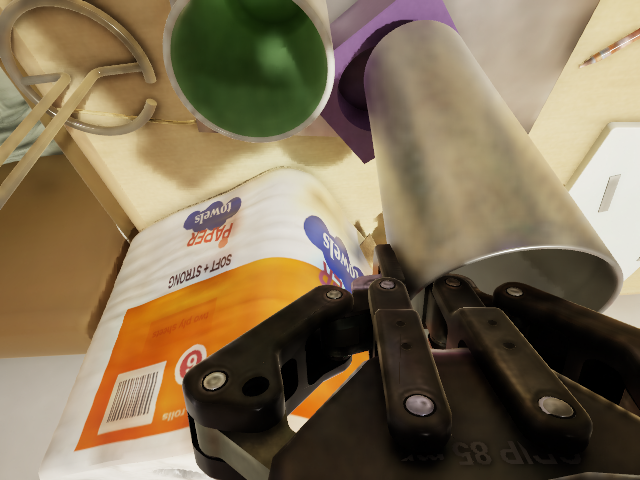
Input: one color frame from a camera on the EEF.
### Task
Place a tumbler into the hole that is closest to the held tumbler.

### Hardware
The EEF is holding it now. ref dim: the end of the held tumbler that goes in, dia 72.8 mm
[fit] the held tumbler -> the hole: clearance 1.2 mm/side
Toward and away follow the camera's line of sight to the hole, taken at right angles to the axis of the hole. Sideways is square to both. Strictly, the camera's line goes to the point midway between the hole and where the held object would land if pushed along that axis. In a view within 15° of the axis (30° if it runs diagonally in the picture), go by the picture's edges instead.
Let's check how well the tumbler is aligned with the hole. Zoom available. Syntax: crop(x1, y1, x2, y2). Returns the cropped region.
crop(160, 0, 550, 390)
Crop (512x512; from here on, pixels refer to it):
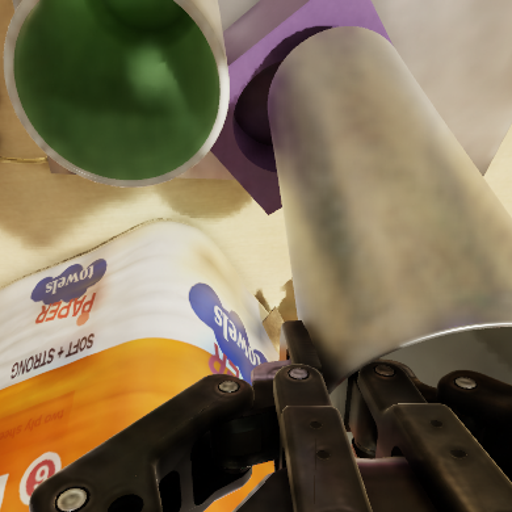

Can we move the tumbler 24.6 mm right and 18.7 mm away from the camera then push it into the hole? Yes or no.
No. That move goes the wrong way. Move the tumbler 24.6 mm left and 18.7 mm away from the camera. Then guide it straight in.
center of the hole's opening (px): (294, 120)
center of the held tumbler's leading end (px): (333, 97)
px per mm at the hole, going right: 1.7
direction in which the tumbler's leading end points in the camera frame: [-0.02, -0.76, 0.65]
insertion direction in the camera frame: [-0.02, -0.76, 0.64]
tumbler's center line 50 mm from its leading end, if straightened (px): (352, 147)
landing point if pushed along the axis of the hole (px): (326, 76)
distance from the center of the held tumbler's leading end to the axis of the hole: 30.9 mm
